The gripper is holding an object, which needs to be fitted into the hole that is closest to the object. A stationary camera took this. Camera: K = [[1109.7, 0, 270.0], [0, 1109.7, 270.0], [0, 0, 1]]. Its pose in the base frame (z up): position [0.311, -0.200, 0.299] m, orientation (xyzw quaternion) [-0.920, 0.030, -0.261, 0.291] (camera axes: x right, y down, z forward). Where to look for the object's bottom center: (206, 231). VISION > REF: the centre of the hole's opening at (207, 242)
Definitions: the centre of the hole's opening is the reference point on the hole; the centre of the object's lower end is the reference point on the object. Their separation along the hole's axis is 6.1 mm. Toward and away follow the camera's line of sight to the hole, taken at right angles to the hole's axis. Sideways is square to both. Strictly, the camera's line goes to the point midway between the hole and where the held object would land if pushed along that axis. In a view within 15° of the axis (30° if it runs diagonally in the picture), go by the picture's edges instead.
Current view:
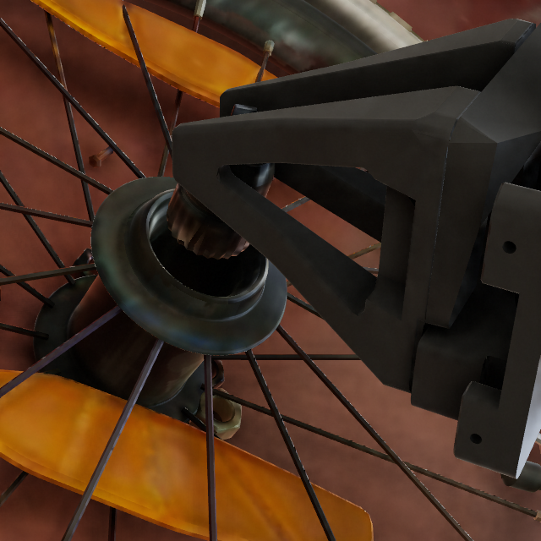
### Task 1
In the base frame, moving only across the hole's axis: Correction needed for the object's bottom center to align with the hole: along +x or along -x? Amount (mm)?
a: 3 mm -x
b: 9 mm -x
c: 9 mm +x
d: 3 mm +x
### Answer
d

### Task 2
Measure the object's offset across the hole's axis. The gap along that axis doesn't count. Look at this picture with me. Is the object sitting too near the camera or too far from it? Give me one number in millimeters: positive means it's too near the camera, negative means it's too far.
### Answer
+3 mm

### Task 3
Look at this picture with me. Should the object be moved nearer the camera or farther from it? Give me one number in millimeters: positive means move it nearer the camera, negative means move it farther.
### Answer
-3 mm

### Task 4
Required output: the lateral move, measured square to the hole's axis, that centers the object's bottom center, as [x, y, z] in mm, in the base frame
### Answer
[3.2, 0.9, 0.0]

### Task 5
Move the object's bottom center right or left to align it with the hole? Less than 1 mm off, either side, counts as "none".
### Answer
Right

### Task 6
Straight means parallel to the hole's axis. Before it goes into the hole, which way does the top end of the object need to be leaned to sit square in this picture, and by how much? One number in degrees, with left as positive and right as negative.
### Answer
-11°

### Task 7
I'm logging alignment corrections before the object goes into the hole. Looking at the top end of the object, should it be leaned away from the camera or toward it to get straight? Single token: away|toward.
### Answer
toward

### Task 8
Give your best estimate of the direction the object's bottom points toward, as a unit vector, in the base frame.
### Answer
[0.11, -0.17, -0.98]
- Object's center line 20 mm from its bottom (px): (229, 175)
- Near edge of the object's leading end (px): (189, 254)
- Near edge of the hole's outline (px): (179, 280)
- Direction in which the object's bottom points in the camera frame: [-0.32, 0.69, 0.65]
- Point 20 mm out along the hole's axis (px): (239, 199)
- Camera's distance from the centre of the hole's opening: 30.2 cm
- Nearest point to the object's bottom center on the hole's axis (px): (216, 230)
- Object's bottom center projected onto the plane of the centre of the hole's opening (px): (197, 244)
